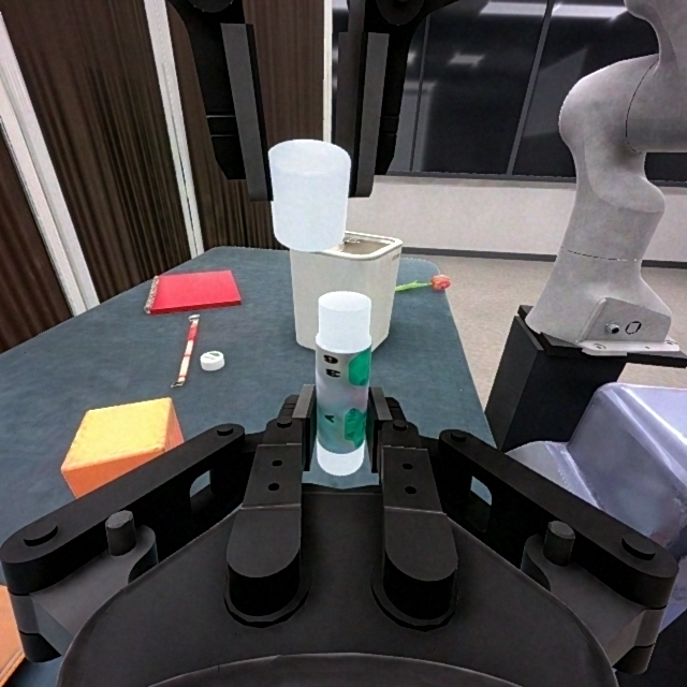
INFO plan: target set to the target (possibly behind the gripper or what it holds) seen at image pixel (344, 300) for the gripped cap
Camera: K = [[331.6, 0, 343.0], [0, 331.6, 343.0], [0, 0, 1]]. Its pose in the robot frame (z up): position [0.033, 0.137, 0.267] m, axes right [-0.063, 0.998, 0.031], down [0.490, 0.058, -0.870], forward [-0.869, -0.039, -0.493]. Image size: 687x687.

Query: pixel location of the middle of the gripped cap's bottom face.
(309, 231)
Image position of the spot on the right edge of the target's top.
(371, 300)
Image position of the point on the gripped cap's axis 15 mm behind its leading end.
(309, 186)
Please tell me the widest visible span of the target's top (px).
53
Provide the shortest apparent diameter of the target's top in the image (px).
20
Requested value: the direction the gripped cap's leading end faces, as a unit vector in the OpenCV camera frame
[-0.07, 0.63, 0.77]
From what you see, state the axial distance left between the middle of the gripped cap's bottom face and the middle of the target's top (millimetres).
25.7
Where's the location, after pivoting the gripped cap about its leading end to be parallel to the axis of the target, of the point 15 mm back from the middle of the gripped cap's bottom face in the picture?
(308, 181)
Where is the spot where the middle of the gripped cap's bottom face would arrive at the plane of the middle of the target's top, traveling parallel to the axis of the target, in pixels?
(311, 302)
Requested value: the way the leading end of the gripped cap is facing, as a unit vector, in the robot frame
[-0.35, -0.07, -0.93]
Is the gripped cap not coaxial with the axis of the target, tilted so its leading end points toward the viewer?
no
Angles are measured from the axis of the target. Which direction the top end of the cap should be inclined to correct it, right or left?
It should be inclined to the left.
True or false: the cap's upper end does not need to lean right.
true
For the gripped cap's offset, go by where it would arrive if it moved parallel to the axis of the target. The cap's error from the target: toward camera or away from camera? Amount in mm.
Toward camera, 3.0 mm.
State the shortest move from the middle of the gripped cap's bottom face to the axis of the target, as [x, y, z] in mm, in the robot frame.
[-4.2, 12.4, 0.0]
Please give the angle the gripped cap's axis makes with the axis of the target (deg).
21
